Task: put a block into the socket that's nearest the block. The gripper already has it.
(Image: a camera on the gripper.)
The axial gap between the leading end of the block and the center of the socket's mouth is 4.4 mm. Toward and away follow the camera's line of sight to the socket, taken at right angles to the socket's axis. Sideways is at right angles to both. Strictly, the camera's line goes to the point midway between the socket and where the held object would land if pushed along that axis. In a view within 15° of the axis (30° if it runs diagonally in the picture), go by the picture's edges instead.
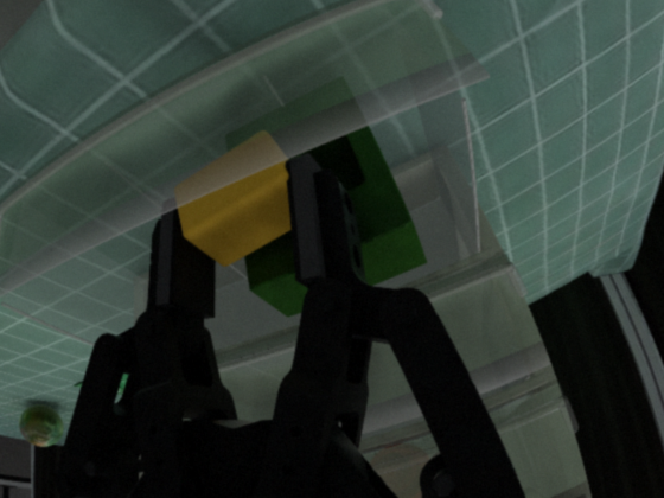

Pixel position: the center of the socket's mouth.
[308, 178]

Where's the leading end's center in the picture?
[261, 218]

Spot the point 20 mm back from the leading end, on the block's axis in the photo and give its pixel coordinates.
[230, 187]

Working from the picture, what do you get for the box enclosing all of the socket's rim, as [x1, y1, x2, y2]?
[256, 133, 366, 226]

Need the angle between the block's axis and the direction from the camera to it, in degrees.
41.3°

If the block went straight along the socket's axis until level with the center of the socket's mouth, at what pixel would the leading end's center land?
[267, 224]

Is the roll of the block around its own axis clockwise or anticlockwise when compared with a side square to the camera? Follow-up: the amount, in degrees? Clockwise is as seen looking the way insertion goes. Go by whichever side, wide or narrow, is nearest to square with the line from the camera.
Clockwise, 18.7°

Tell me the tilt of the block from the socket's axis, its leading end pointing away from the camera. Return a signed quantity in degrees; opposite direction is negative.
-1.0

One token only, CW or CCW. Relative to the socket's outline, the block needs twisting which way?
CW

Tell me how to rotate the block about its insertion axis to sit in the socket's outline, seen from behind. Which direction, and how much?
Clockwise, 8.0 degrees

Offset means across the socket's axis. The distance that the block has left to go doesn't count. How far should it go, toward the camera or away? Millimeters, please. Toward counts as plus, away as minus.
-4.0 mm

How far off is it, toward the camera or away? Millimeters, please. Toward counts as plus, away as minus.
+4.0 mm

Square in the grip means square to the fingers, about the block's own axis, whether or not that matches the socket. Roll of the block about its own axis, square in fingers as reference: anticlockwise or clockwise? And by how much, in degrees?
Anticlockwise, 18.6°

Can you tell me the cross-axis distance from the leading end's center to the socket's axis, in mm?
21.2 mm
